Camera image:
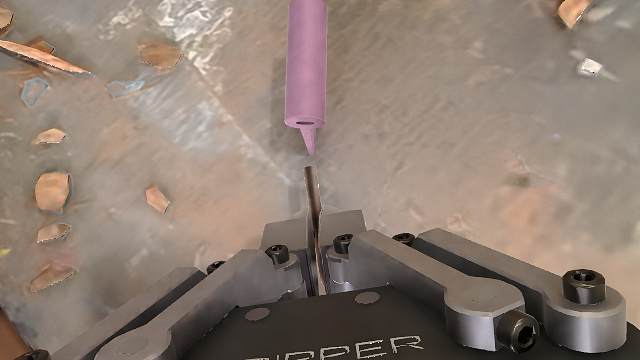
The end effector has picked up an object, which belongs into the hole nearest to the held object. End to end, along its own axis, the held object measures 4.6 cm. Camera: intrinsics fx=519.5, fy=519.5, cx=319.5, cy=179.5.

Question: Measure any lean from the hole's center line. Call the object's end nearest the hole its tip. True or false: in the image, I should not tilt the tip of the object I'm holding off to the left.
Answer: True
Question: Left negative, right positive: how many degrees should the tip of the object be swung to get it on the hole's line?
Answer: 10°
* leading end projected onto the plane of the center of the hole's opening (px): (310, 129)
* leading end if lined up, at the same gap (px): (304, 161)
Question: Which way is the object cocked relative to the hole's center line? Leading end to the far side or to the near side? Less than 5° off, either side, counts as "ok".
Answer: ok
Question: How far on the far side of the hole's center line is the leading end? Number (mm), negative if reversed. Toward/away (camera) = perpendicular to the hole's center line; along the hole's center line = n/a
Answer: 7.8
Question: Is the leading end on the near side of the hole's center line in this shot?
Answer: no
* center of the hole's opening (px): (305, 123)
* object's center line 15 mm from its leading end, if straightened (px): (308, 207)
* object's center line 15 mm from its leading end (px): (315, 206)
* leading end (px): (309, 166)
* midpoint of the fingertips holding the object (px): (316, 208)
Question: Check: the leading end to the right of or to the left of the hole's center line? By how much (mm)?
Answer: 1.9 mm right
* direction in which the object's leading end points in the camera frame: [-0.16, -0.97, 0.20]
